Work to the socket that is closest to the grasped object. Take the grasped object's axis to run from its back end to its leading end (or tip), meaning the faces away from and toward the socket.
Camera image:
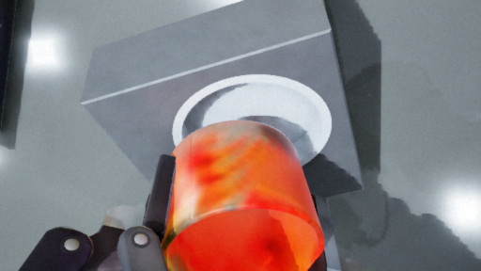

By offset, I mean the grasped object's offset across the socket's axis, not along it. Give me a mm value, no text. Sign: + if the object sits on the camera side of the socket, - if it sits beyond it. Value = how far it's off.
-12.5
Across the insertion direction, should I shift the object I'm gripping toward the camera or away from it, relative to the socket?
I should shift it toward the camera.
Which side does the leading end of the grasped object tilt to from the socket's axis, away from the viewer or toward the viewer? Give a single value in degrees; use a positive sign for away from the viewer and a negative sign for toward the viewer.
6
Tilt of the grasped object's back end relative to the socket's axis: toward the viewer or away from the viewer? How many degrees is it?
toward, 6 deg
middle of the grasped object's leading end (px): (232, 166)
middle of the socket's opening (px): (252, 134)
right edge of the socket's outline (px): (322, 129)
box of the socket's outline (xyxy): [182, 82, 322, 176]
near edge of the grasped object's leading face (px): (227, 117)
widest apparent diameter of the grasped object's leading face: 129 px
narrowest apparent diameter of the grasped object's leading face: 87 px
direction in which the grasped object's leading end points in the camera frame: [-0.11, -0.68, 0.73]
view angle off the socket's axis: 49 deg
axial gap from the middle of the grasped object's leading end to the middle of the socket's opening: 5.5 mm
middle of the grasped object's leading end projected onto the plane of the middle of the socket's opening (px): (232, 155)
